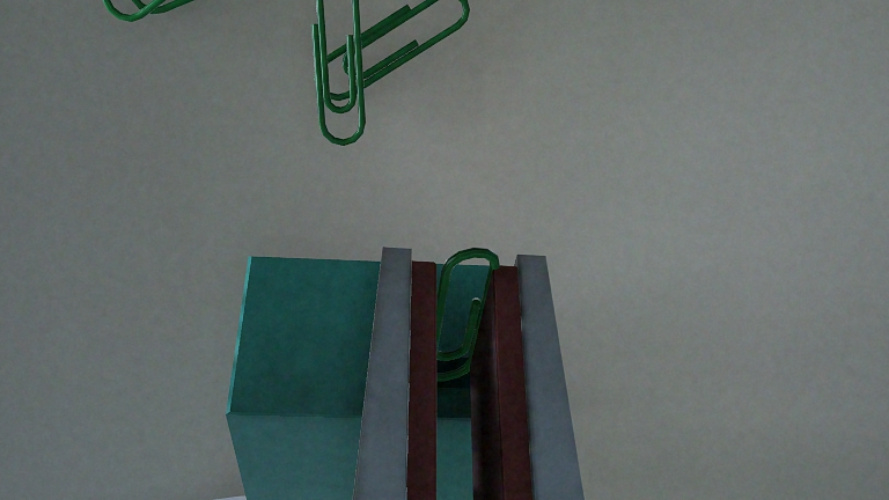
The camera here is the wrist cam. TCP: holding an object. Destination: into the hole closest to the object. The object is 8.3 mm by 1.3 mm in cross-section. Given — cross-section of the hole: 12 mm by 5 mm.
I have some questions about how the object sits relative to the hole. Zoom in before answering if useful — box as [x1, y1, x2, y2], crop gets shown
[330, 230, 560, 460]
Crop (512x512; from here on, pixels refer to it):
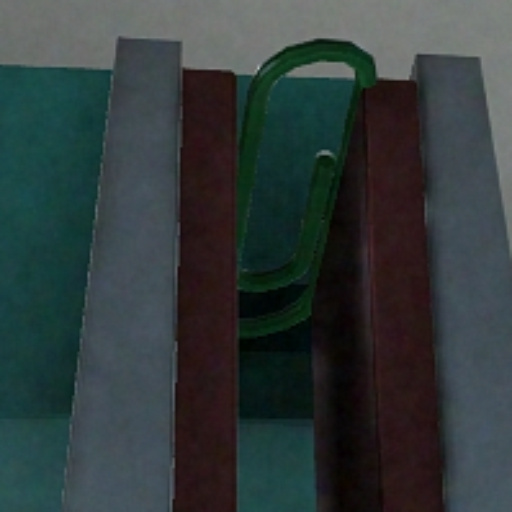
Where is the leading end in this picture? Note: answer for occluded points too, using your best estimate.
[255, 332]
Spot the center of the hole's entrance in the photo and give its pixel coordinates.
[251, 316]
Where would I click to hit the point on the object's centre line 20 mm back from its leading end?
[289, 153]
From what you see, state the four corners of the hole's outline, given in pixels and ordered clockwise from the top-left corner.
[160, 279], [342, 285], [345, 354], [158, 348]
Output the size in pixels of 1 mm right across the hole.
15.5
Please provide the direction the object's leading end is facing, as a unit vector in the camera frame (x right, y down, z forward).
[-0.10, 0.61, 0.79]
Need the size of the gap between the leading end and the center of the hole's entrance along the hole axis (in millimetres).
1.1
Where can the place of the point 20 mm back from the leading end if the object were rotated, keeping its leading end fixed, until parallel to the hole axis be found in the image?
[285, 160]
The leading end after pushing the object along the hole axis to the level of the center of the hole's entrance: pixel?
[253, 340]
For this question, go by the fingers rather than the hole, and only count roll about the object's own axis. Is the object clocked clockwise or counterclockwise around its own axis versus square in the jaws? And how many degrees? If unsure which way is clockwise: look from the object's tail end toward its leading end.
11 degrees counterclockwise
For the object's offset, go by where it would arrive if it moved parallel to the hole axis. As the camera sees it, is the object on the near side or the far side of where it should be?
the near side
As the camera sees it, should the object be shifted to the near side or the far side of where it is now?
the far side
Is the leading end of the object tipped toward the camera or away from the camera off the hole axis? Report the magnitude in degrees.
1 degree toward
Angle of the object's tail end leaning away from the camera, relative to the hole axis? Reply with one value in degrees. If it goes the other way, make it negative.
1
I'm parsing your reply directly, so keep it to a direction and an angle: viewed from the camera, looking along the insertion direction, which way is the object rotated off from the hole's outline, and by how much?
counterclockwise 11°
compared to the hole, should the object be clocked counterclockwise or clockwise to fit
clockwise
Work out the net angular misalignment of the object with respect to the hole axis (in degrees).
1
